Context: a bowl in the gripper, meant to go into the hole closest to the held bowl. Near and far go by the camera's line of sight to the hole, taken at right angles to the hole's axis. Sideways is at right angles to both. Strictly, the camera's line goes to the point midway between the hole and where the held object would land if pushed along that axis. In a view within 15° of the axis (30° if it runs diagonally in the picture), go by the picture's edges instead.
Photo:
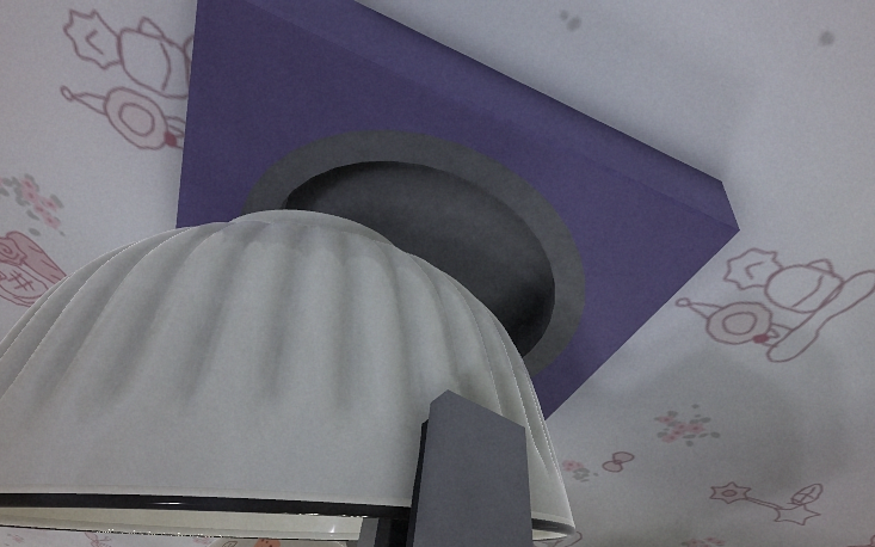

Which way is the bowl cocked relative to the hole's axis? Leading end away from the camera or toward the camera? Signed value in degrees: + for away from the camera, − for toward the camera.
-18
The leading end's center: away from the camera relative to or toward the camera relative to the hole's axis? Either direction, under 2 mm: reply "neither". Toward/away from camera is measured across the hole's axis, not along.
toward
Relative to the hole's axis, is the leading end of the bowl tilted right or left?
left
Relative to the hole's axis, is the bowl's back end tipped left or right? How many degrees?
right, 15°
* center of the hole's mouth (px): [406, 291]
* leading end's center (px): [311, 260]
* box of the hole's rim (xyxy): [264, 160, 554, 383]
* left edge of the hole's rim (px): [265, 235]
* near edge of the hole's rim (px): [462, 177]
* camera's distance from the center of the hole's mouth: 17.0 cm
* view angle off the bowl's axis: 63°
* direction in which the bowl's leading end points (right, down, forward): [0.02, -0.90, 0.43]
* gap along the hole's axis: 17.4 mm
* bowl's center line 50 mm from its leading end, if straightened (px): [223, 429]
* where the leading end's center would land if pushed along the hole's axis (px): [332, 220]
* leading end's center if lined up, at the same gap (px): [393, 333]
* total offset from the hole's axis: 30.6 mm
